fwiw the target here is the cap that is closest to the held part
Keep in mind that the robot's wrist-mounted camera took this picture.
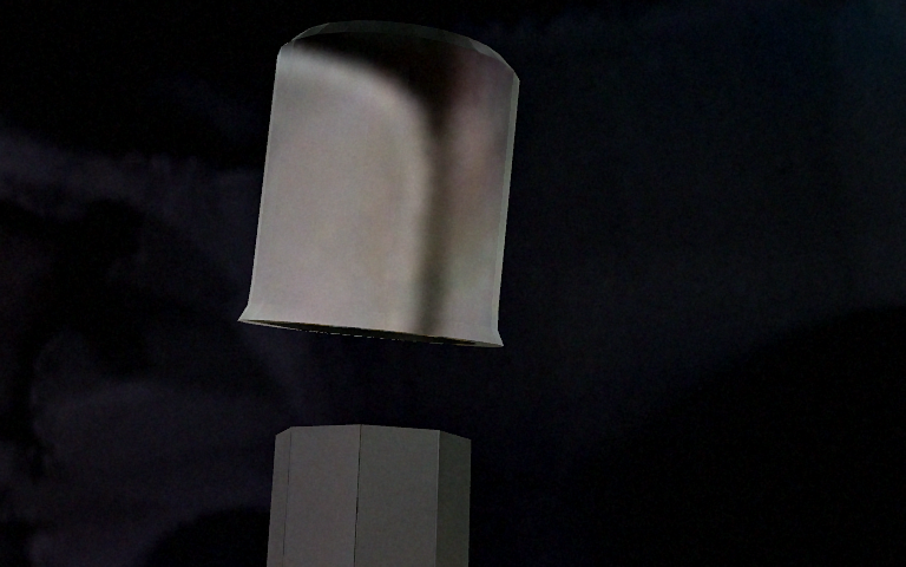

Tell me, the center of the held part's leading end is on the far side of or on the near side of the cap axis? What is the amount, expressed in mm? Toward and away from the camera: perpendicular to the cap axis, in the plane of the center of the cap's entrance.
Hard to tell from this view: probably between 4 mm to the near side and 10 mm to the far side. A closer look or another angle would help.
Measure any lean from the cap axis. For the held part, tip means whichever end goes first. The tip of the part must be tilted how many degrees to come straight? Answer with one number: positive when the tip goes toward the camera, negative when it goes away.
+11°
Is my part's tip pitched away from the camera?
Yes.
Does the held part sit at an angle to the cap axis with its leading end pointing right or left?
Left
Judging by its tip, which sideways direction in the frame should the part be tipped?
Right
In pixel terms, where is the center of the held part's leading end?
[373, 436]
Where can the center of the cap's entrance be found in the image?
[372, 334]
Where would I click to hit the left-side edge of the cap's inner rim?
[266, 323]
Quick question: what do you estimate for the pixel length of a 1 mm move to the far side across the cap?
0.4
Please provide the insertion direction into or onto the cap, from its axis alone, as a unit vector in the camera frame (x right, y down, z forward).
[0.09, -0.99, 0.09]
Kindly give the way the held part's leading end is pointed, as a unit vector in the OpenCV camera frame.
[0.02, -0.96, 0.27]
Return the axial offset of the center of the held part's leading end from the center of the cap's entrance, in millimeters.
9 mm
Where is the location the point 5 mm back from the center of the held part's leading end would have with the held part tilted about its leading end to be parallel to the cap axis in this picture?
[367, 493]
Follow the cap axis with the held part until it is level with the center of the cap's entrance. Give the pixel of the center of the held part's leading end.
[383, 335]
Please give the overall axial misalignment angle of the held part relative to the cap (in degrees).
11°
